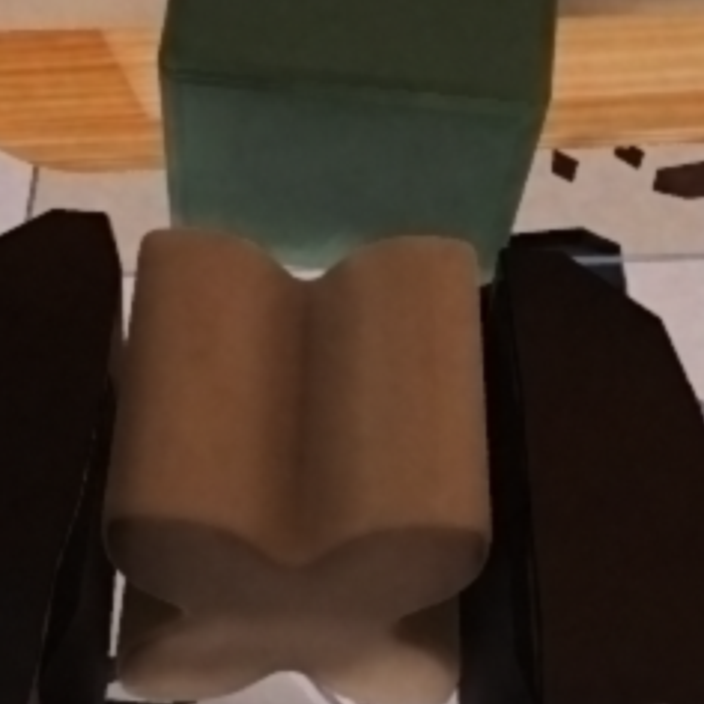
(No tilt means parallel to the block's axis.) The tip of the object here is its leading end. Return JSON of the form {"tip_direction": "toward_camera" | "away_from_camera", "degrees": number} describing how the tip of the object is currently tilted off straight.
{"tip_direction": "away_from_camera", "degrees": 14}
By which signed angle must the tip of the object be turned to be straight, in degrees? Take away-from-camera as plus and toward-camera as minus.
-14°
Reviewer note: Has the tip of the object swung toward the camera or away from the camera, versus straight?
The tip has swung 14° away from the camera.
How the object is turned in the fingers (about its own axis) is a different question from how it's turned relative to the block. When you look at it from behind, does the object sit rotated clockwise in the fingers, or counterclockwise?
counterclockwise
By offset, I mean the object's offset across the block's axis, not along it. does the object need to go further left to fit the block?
no
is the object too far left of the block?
yes
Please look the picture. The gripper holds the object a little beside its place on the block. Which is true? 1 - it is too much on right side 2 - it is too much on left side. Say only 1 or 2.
2
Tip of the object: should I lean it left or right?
Right.
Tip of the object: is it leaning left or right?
Left.
